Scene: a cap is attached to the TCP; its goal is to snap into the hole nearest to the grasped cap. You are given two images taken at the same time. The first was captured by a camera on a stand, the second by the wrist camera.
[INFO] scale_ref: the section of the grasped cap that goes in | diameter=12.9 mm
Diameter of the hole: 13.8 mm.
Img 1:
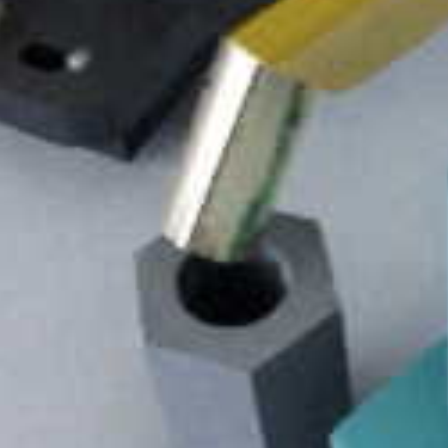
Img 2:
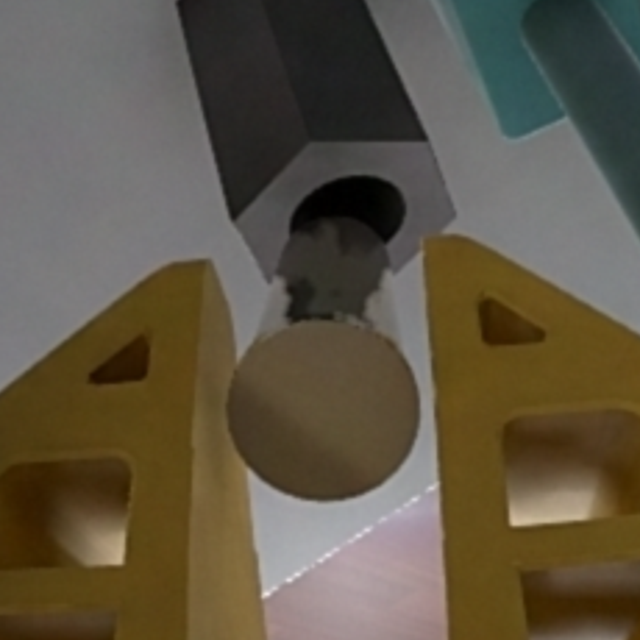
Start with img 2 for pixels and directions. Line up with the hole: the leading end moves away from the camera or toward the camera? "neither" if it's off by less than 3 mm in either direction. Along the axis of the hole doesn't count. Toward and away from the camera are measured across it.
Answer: neither

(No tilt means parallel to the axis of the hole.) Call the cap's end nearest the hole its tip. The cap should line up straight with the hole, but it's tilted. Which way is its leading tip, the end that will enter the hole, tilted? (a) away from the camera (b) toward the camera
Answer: a

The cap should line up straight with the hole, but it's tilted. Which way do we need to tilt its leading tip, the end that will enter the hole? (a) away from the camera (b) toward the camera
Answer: b

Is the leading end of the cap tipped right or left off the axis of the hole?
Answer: right

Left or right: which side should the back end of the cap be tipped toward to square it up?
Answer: Right
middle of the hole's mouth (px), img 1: (232, 279)
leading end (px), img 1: (207, 233)
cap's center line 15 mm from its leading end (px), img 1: (250, 122)
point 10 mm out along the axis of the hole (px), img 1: (221, 227)
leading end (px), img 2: (335, 270)
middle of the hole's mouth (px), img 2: (348, 220)
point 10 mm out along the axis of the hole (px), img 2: (370, 283)
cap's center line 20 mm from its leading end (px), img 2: (330, 321)
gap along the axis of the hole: 6 mm
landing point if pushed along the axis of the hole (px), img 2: (322, 232)
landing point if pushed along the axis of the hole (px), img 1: (214, 264)
